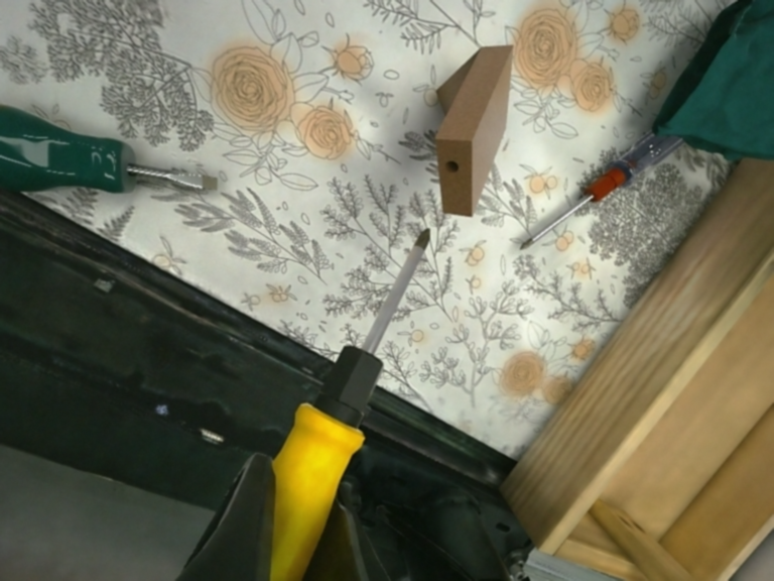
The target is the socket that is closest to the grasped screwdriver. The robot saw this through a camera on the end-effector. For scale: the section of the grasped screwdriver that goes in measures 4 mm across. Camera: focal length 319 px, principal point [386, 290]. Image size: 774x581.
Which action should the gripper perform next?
Swing the grasped screwdriver's tail end 2° to the right and 3° toward the viewer, pivoting on its leading end. Move the grasped screwdriver 1.5 mm to the left. Then guide it straight in.

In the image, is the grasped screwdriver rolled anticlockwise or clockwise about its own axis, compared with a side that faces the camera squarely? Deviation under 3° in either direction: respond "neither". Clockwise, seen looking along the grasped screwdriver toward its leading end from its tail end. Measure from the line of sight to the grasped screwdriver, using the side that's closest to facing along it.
Anticlockwise
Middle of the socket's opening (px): [451, 166]
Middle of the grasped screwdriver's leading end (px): [428, 228]
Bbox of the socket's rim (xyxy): [445, 161, 458, 172]
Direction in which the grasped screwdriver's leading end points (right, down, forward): [0.43, -0.83, 0.37]
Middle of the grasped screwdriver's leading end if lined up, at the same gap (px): [424, 226]
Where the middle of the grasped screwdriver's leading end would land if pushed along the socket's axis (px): [455, 168]
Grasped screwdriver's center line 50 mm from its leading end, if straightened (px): [365, 371]
